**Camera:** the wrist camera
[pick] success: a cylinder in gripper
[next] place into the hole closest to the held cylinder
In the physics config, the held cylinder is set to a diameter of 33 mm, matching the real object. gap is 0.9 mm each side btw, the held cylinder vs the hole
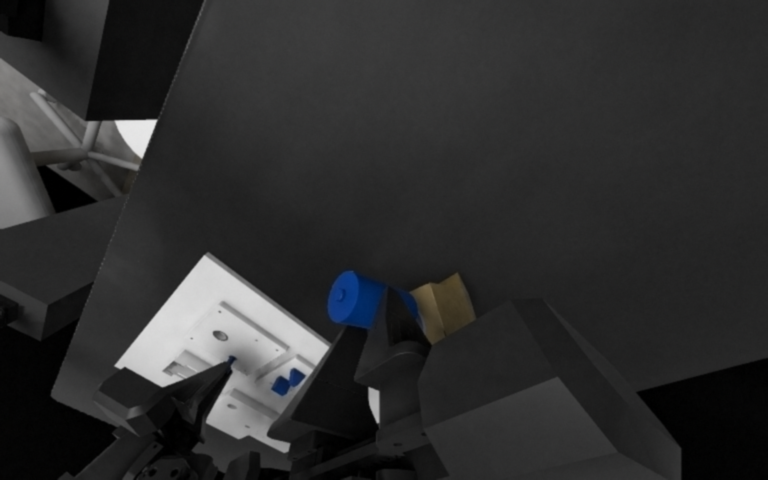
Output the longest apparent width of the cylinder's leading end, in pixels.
43
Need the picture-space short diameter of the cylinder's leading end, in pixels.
31
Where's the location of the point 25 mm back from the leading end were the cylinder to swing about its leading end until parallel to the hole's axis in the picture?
(379, 311)
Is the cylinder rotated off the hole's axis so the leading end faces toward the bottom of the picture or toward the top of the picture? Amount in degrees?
10° down
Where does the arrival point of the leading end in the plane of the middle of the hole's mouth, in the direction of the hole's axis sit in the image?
(408, 312)
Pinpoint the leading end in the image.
(401, 312)
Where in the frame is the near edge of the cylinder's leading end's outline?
(418, 311)
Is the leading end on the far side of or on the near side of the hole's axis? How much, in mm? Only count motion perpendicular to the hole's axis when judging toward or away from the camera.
3 mm to the near side
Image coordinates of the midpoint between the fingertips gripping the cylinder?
(374, 302)
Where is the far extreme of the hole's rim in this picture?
(389, 328)
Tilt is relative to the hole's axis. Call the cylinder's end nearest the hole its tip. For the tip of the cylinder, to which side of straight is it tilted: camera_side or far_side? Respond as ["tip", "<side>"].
["tip", "camera_side"]
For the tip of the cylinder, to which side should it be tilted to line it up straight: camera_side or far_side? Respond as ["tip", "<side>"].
["tip", "far_side"]
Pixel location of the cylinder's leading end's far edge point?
(386, 313)
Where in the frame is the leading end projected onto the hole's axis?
(399, 328)
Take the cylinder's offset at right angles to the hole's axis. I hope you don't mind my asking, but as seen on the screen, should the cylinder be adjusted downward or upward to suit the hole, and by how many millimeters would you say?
Downward, 12 mm
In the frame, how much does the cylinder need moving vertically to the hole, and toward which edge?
12 mm, toward the bottom edge
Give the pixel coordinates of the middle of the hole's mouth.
(405, 328)
